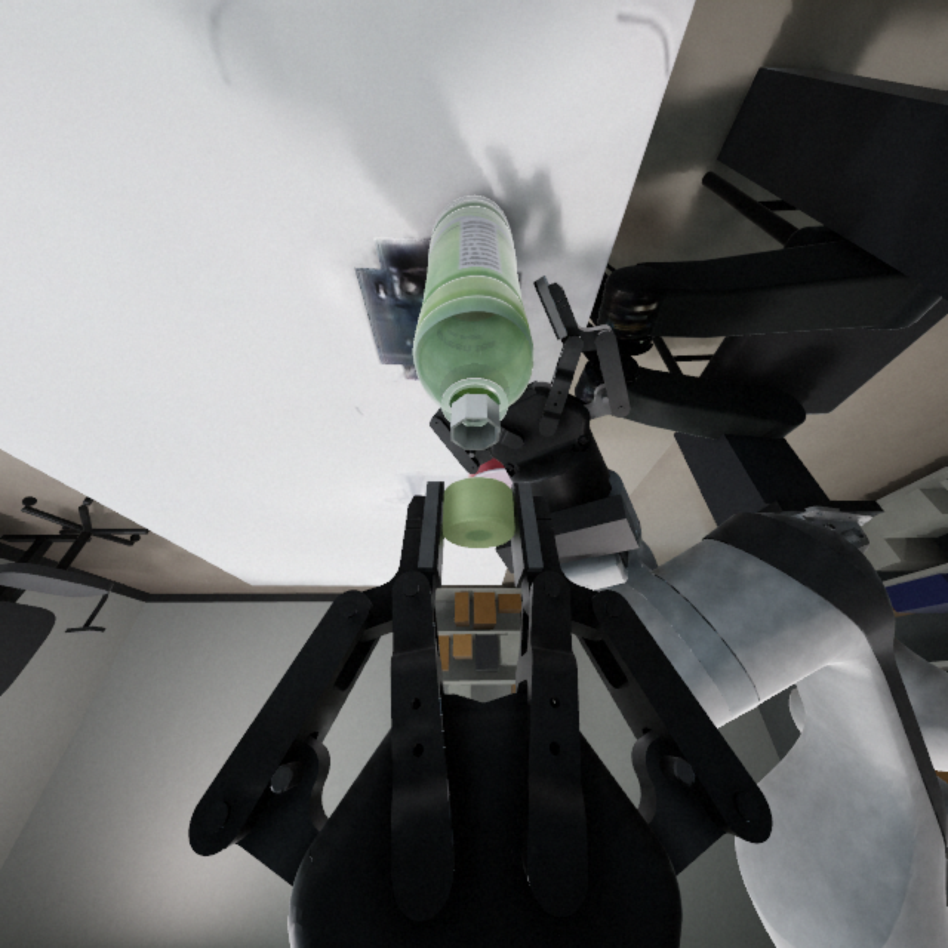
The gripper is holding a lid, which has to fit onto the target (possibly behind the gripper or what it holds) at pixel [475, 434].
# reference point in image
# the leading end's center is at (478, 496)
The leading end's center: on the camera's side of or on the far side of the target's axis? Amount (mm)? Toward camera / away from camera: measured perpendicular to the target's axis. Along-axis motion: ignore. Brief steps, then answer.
Leading end at (478, 496), target at (475, 434)
Gap along the axis ≈ 28.6 mm
Pushed straight on, it lands at (477, 444)
Its miss has a component of 9.5 px away from the camera
Scale that way ≈ 1.42 px/mm
Offset = 9.5 / 1.42 = 6.7 mm
So: 6.7 mm to the far side
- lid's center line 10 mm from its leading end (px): (478, 517)
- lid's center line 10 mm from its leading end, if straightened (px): (478, 517)
